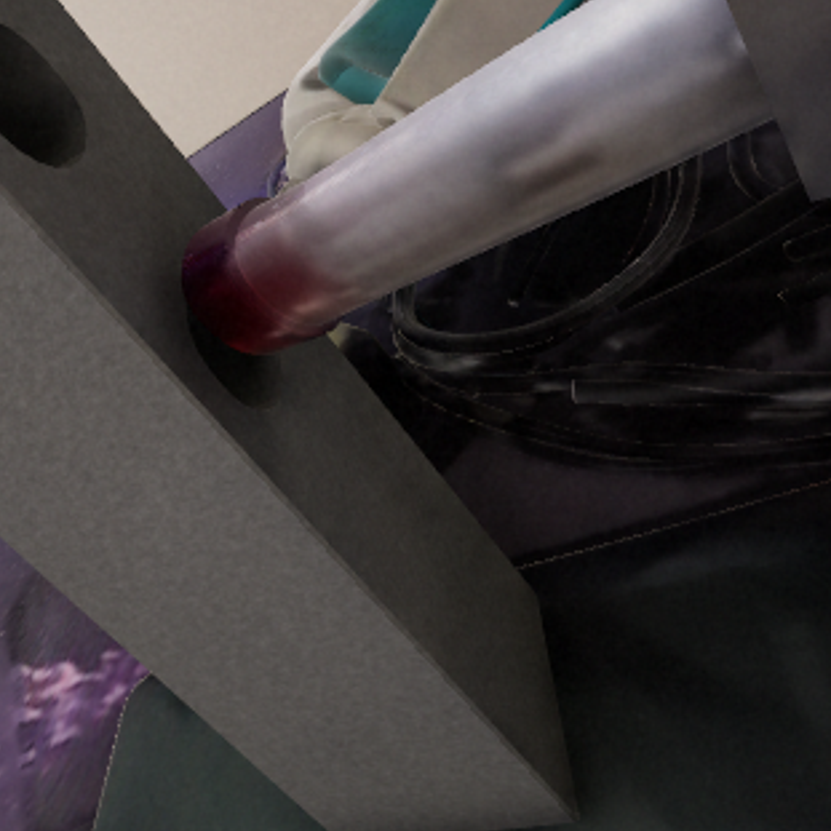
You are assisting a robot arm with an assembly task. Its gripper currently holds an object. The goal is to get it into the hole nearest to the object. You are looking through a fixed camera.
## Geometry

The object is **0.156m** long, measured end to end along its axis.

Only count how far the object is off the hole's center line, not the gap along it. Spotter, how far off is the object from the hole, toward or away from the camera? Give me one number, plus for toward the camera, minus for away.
+2.9 mm
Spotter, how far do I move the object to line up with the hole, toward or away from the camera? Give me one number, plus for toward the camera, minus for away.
-2.9 mm
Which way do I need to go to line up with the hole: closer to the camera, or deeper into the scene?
Deeper into the scene.
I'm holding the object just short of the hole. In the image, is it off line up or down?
up
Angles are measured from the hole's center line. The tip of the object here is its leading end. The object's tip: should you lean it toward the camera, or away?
toward
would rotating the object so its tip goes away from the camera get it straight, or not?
no
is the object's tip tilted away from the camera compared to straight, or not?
yes
